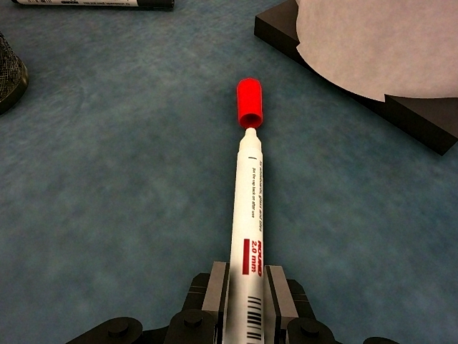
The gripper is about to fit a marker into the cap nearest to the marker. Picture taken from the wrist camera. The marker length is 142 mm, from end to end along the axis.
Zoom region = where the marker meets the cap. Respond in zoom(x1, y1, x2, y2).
zoom(200, 80, 300, 180)
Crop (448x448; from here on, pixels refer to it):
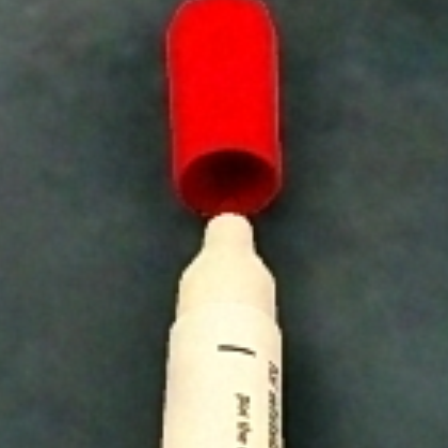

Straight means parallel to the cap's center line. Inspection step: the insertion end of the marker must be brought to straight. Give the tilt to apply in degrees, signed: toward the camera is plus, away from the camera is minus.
5°

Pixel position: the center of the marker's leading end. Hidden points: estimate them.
x=229, y=201

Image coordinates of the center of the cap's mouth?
x=227, y=183

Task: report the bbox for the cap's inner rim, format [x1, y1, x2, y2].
[181, 150, 274, 215]

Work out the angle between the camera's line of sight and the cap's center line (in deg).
47

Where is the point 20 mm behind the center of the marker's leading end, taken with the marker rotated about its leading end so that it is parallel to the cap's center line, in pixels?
x=235, y=314

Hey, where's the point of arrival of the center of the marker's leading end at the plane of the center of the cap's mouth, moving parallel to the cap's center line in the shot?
x=229, y=183
